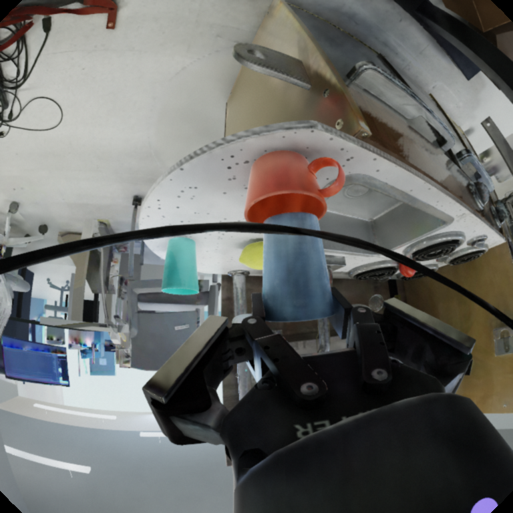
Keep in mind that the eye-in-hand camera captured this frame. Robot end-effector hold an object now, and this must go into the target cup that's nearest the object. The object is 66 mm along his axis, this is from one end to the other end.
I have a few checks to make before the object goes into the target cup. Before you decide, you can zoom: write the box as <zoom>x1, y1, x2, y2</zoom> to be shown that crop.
<zoom>220, 160, 410, 350</zoom>
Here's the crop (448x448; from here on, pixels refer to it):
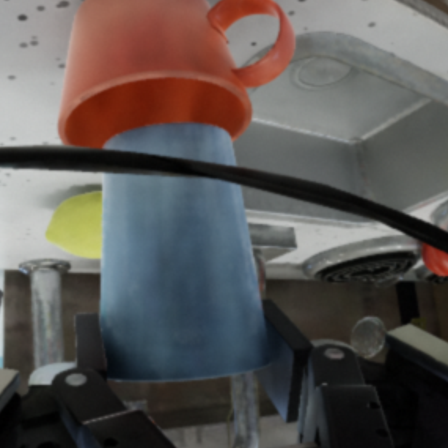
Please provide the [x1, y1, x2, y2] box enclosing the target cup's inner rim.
[65, 78, 245, 165]
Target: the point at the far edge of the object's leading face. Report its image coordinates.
(168, 158)
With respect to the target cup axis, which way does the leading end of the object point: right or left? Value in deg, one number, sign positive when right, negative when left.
1
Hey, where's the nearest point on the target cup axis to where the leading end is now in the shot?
(157, 142)
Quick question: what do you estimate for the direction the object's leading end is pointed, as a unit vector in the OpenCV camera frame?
[-0.06, -0.99, 0.14]
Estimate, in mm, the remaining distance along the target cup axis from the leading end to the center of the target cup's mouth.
4.9 mm
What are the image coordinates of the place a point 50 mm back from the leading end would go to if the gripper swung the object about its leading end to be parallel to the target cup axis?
(184, 311)
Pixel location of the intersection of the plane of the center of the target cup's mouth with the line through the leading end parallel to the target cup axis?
(164, 127)
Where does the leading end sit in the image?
(166, 141)
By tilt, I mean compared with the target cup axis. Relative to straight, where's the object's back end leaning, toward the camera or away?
It's leaning away from the camera.
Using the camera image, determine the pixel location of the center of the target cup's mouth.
(155, 127)
